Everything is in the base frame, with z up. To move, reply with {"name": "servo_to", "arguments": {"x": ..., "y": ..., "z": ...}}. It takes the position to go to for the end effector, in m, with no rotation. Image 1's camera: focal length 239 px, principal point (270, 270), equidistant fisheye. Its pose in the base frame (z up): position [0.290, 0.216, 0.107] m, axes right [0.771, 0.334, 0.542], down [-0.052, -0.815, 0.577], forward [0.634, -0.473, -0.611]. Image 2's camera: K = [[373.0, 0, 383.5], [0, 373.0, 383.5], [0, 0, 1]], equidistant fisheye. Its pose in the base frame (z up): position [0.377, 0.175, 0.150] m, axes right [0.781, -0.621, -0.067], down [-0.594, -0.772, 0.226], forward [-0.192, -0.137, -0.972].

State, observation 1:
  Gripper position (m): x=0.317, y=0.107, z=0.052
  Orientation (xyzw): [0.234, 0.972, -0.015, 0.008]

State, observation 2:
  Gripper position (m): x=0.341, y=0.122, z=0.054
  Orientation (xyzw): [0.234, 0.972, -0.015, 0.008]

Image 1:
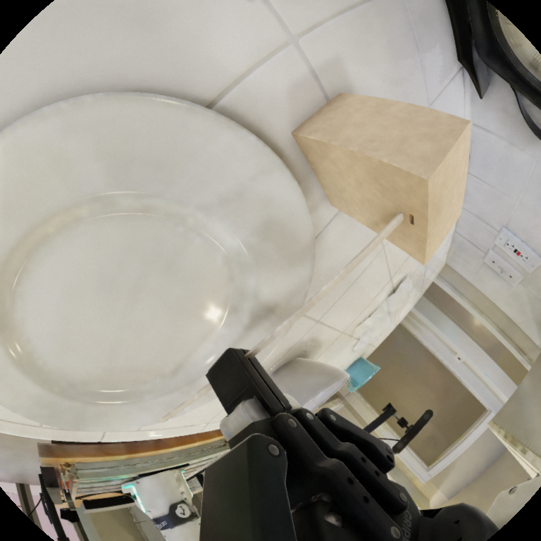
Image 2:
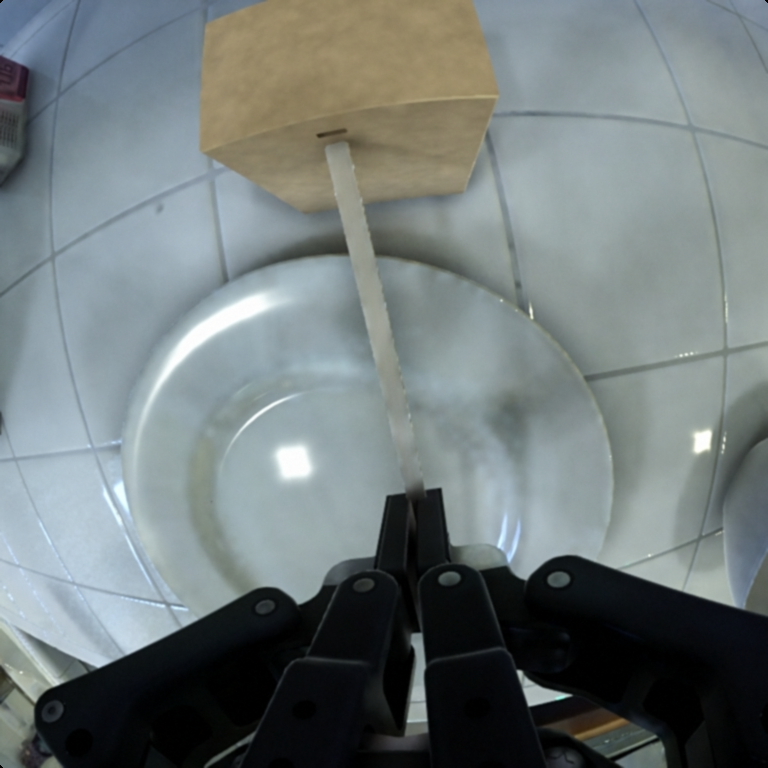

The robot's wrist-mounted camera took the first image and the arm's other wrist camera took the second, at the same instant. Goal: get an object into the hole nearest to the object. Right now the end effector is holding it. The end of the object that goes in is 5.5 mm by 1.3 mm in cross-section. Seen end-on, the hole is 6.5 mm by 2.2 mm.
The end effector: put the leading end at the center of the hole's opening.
{"name": "servo_to", "arguments": {"x": 0.341, "y": 0.123, "z": 0.058}}
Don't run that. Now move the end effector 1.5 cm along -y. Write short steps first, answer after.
Now at x=0.341, y=0.122, z=0.054
Move by x=0.000, y=-0.015, z=0.000
x: 0.341 + 0.000 = 0.341
y: 0.122 - 0.015 = 0.107
z: 0.054 + 0.000 = 0.054
Answer: {"name": "servo_to", "arguments": {"x": 0.341, "y": 0.107, "z": 0.054}}
